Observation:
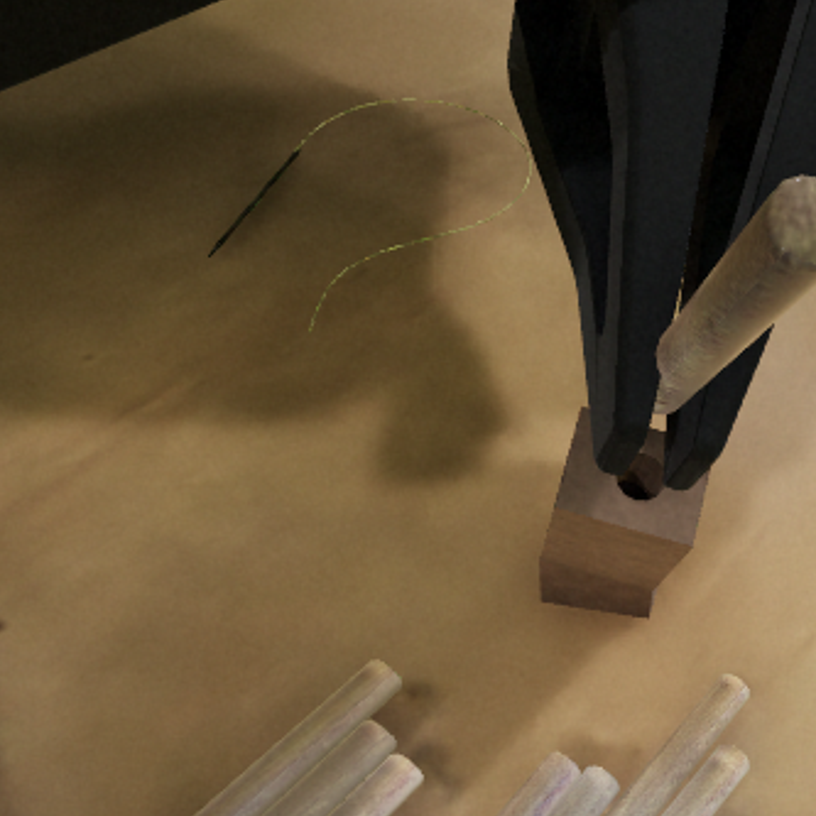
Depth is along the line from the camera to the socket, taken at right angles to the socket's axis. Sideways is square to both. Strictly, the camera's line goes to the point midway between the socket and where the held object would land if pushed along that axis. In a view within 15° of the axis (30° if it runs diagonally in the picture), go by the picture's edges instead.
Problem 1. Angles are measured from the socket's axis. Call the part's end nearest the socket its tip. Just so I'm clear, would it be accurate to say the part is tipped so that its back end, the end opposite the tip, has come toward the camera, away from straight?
Yes
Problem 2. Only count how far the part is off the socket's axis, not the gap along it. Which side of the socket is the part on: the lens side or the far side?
the far side
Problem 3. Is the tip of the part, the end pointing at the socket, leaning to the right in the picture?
No
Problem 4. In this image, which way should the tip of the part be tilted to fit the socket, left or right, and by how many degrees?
Right, 5 degrees
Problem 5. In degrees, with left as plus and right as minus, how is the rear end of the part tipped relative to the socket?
-5°
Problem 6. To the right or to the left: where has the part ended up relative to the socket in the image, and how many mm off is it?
To the left, 3.2 mm
